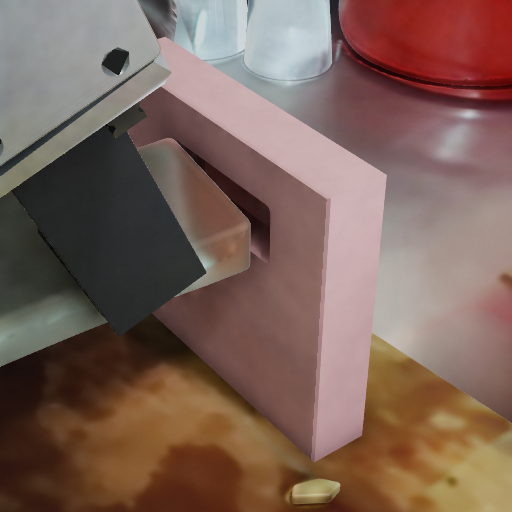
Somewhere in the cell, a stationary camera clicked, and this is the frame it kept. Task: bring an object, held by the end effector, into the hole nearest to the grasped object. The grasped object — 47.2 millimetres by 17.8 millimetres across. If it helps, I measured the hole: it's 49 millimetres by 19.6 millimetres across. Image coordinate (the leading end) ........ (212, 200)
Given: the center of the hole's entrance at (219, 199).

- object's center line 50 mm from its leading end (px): (55, 258)
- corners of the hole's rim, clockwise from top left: (172, 136), (270, 208), (269, 265), (173, 191)
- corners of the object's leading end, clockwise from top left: (174, 134), (254, 222), (252, 268), (176, 179)
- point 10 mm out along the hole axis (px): (191, 210)
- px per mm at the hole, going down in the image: 3.4
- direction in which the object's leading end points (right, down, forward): [0.85, -0.34, 0.39]
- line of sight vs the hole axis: 61 degrees
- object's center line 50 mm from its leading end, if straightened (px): (62, 258)
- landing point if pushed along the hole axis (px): (218, 197)
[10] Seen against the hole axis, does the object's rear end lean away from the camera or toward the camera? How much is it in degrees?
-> away, 7 degrees
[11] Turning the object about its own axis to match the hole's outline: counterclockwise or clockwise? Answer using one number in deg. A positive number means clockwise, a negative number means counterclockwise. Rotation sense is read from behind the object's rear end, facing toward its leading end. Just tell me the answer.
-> -7
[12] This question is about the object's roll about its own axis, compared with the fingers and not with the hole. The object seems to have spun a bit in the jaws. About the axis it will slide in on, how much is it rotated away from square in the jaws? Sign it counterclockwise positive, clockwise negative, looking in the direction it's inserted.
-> -3°
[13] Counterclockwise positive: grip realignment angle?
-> +3°
